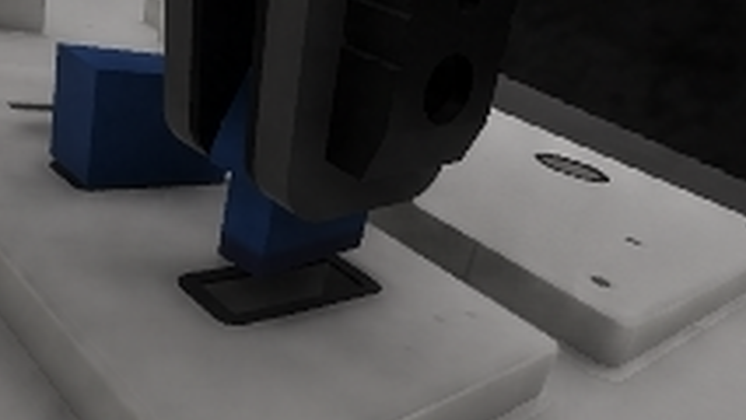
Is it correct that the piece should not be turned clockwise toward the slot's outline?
No

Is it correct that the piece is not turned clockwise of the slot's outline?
Yes
